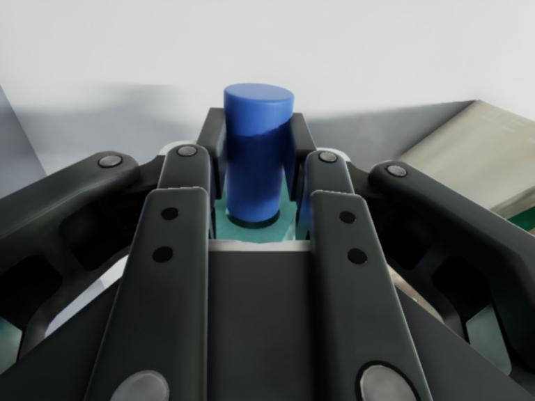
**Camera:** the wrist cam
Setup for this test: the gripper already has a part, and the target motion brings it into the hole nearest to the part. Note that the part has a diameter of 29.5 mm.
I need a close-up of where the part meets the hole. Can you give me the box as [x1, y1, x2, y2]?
[150, 50, 350, 250]
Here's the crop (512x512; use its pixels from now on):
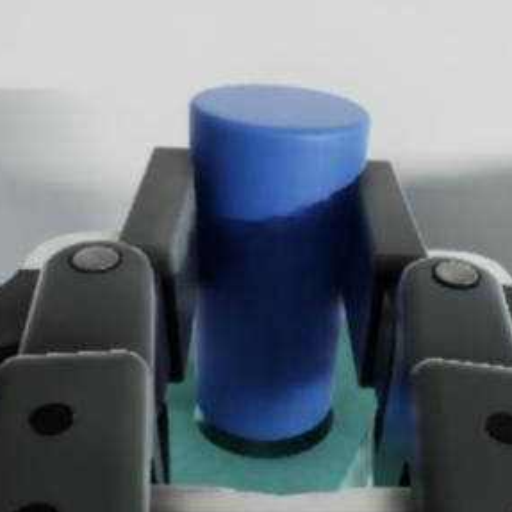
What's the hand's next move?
It's lined up and straight, so guide it straight in.
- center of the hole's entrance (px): (264, 411)
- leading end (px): (263, 396)
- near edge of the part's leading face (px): (261, 442)
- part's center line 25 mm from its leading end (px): (269, 296)
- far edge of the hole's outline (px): (266, 372)
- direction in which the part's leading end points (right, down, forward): [-0.08, 0.79, 0.60]
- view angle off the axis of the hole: 51.9°
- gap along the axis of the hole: 3.9 mm
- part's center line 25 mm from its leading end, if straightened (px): (267, 294)
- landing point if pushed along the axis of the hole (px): (263, 411)
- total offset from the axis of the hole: 0.4 mm
